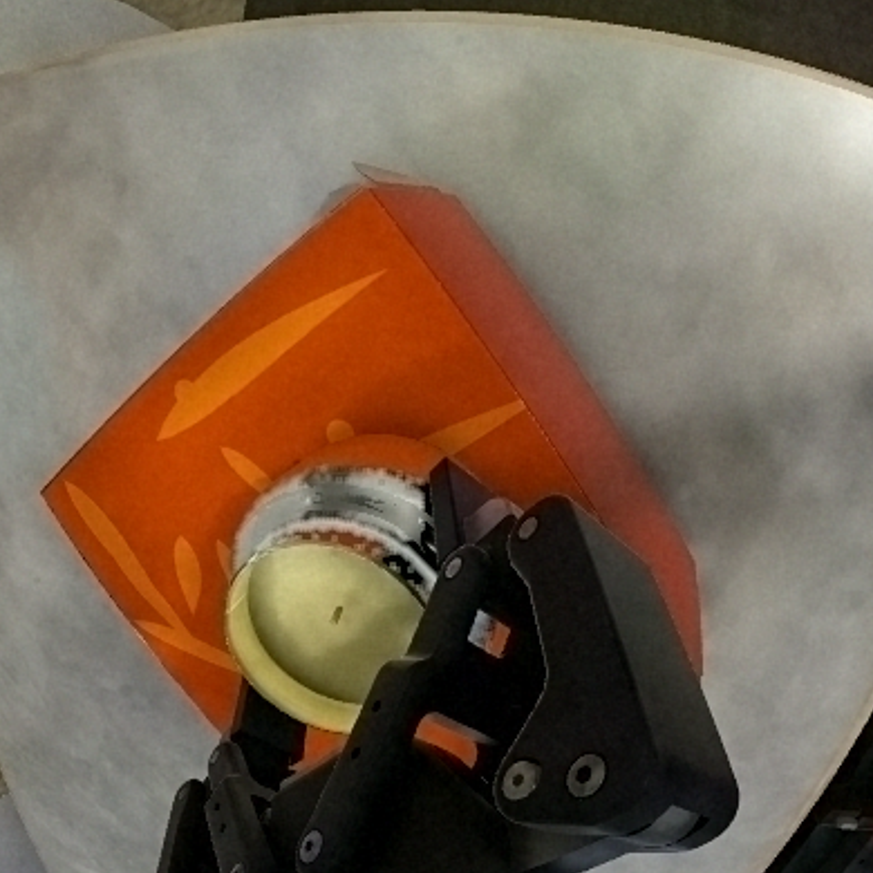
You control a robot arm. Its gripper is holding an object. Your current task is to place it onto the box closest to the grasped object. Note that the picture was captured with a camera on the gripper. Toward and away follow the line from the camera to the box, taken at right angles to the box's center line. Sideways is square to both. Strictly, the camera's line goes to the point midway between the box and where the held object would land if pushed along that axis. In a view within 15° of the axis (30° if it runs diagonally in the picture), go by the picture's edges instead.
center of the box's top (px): (372, 577)
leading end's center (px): (389, 548)
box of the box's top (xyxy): [80, 181, 705, 817]
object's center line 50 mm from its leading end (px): (340, 626)
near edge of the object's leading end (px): (446, 450)
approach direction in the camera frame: [0.27, -0.24, 0.93]
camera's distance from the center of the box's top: 21.2 cm
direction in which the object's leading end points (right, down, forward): [0.27, -0.23, 0.93]
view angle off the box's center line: 32°
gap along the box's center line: 3 mm
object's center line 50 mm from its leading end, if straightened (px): (341, 627)
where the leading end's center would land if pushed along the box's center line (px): (391, 544)
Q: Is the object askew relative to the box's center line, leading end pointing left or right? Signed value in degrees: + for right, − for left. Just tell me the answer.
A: 0
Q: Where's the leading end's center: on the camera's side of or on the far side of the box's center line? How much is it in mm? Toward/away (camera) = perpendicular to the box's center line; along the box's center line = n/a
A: camera's side, 15 mm
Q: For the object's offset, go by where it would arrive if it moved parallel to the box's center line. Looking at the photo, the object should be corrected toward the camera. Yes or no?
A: No
